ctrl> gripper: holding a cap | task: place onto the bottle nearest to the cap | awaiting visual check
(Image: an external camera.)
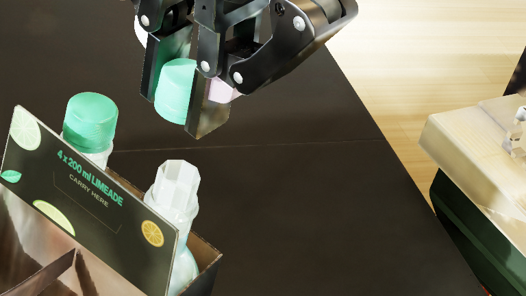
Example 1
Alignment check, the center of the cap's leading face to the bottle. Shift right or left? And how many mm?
7.0 mm right
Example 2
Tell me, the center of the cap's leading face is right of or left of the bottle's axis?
left
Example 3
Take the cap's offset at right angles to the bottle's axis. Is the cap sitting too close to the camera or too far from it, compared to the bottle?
Too far
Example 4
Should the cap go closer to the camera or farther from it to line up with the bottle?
Closer
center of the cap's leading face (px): (180, 108)
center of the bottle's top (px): (179, 172)
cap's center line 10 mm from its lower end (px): (185, 90)
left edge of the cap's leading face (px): (154, 101)
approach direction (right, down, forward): [-0.24, 0.76, 0.60]
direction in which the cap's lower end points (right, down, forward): [-0.23, 0.77, 0.59]
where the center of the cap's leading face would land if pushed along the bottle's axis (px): (166, 162)
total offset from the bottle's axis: 8.6 mm
